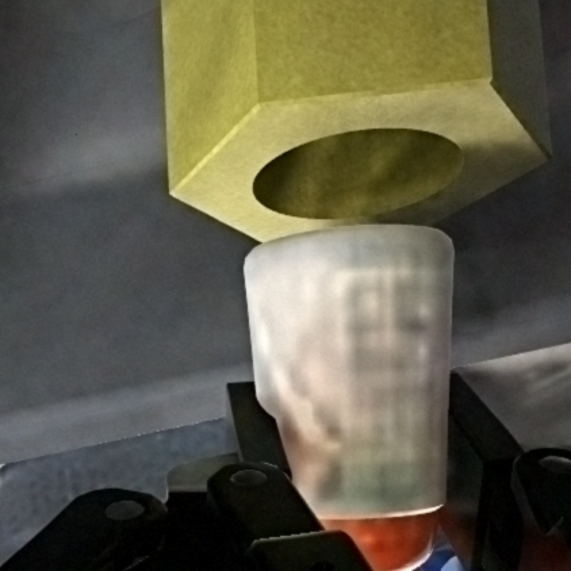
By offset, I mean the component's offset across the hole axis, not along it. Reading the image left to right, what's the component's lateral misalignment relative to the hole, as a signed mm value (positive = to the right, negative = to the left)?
-2.4 mm

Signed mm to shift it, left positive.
-2.4 mm

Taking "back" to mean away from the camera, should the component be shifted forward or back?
back

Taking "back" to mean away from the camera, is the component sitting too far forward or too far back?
too far forward

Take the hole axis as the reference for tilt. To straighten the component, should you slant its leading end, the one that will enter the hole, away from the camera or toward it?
away

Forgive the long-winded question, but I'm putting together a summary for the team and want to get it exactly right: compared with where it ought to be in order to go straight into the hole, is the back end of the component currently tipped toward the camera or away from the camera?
Away

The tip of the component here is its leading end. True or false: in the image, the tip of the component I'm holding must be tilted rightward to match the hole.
False

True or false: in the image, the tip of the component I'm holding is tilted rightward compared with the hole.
True

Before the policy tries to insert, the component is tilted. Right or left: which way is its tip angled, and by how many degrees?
Right, 2 degrees
